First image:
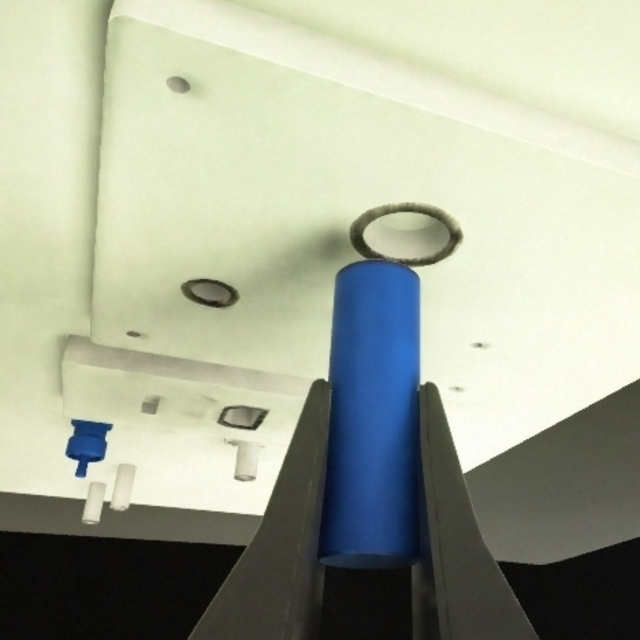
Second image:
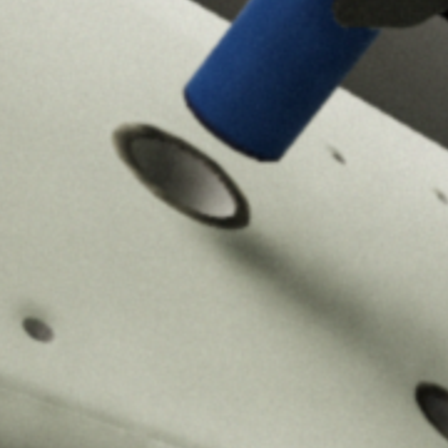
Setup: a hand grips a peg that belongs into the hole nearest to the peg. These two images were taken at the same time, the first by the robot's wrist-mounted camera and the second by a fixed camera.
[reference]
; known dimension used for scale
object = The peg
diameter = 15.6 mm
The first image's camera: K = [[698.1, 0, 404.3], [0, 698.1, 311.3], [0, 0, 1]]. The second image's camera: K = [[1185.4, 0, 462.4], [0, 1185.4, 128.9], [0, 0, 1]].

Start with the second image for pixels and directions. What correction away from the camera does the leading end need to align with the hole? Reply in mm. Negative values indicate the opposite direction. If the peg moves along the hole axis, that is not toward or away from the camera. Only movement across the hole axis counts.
6.7
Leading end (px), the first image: (377, 280)
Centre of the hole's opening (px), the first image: (406, 238)
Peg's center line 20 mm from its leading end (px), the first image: (374, 381)
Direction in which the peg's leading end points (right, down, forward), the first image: [0.01, -0.88, 0.47]
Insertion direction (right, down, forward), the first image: [0.01, -0.88, 0.48]
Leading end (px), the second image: (231, 125)
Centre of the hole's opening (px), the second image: (185, 175)
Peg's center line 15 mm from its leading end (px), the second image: (299, 37)
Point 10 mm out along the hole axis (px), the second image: (226, 120)
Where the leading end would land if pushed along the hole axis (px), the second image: (178, 194)
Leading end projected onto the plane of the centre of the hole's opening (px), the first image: (379, 225)
